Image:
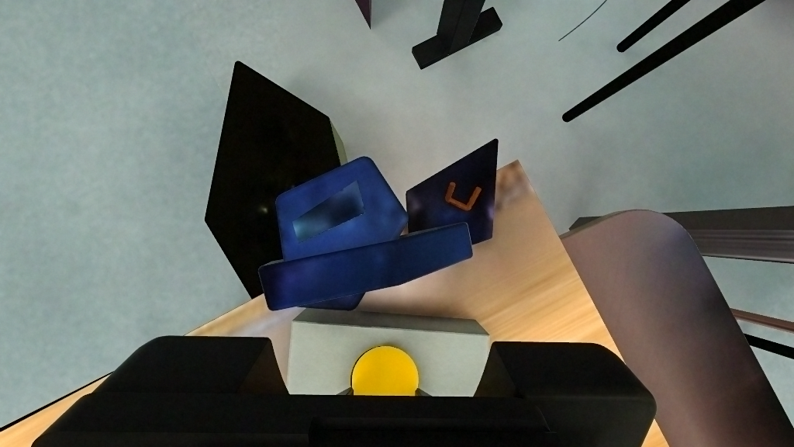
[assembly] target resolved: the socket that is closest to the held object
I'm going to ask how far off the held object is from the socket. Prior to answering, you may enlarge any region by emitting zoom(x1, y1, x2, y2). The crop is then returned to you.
zoom(320, 297, 470, 447)
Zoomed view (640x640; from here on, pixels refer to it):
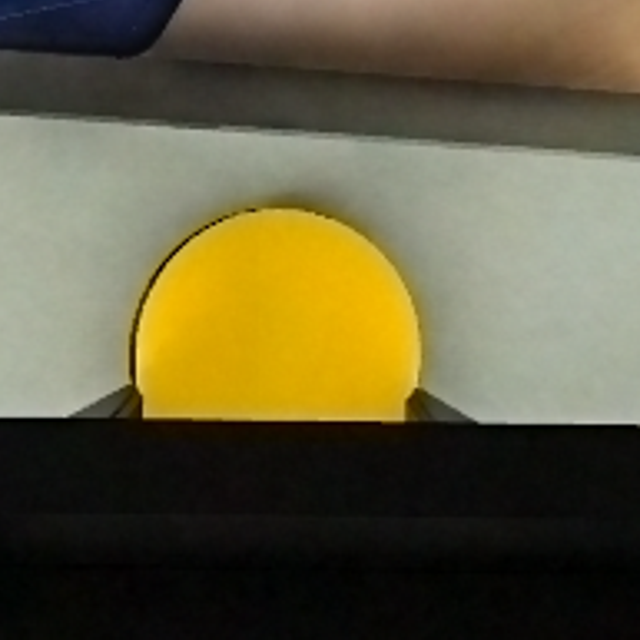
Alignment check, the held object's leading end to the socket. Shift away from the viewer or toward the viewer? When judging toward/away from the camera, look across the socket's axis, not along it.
away
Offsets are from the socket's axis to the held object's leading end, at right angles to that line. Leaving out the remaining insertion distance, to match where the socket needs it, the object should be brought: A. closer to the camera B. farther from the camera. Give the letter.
B
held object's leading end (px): [278, 347]
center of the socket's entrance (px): [275, 355]
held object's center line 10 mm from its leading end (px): [276, 393]
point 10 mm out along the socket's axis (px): [273, 399]
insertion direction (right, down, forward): [-0.01, 0.02, 1.00]
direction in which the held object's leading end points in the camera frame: [-0.01, 0.00, 1.00]
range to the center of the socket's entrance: 17.5 cm
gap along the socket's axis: 1.5 mm
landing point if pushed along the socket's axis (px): [279, 341]
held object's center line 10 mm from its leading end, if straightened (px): [276, 391]
